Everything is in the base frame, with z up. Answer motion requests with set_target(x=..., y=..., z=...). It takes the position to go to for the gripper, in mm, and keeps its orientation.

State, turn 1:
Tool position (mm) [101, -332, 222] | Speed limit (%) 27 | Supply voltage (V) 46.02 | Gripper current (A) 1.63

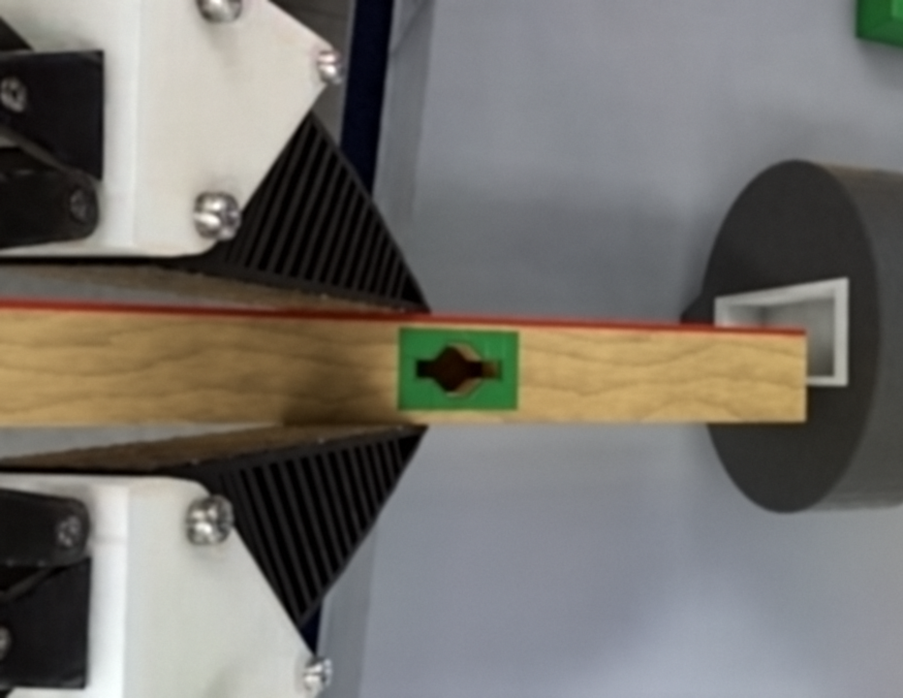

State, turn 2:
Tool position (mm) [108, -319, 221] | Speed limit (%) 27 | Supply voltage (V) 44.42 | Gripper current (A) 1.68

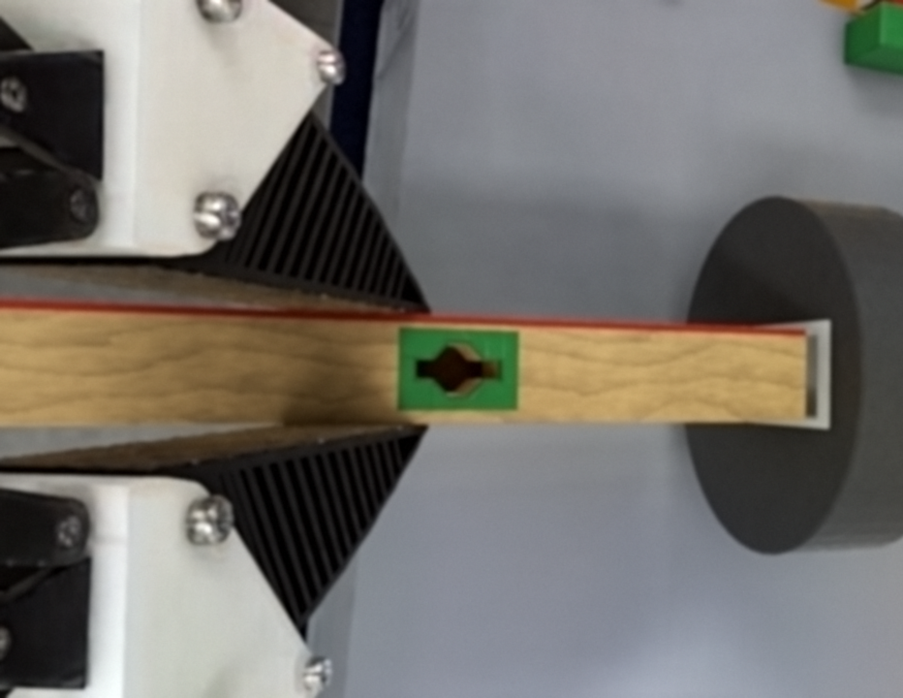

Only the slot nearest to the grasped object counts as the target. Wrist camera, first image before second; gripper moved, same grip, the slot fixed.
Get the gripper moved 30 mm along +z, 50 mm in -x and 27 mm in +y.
set_target(x=58, y=-292, z=251)

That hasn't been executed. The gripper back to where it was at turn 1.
set_target(x=101, y=-332, z=222)
